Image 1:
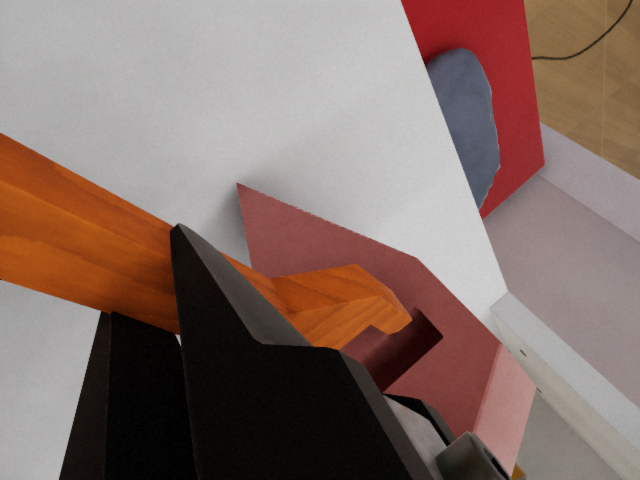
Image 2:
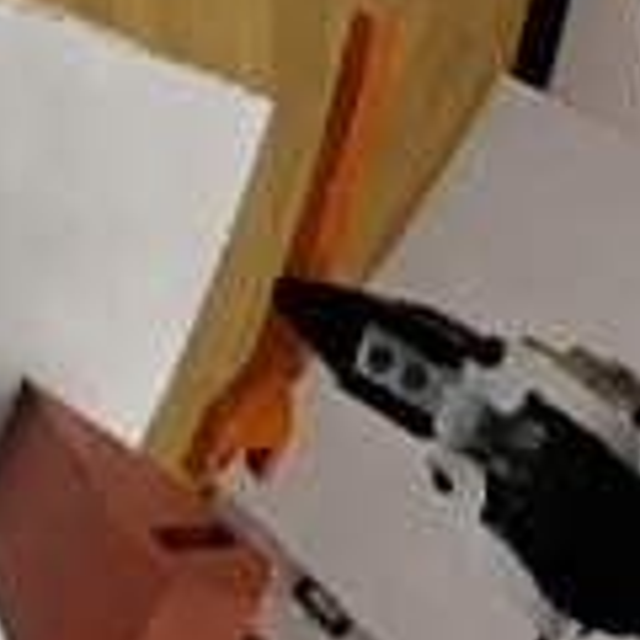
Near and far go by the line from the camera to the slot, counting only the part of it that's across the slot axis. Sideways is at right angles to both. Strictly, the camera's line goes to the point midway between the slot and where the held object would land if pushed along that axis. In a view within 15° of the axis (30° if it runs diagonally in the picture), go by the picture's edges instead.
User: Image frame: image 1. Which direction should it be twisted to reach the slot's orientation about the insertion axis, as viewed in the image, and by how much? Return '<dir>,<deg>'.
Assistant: counterclockwise,5

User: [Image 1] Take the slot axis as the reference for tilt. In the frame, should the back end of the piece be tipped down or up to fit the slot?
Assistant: up

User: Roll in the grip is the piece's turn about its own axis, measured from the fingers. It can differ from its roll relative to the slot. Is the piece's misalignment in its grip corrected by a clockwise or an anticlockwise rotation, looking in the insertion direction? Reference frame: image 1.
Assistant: Anticlockwise

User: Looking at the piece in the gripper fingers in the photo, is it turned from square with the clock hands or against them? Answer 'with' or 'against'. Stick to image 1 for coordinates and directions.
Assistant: with
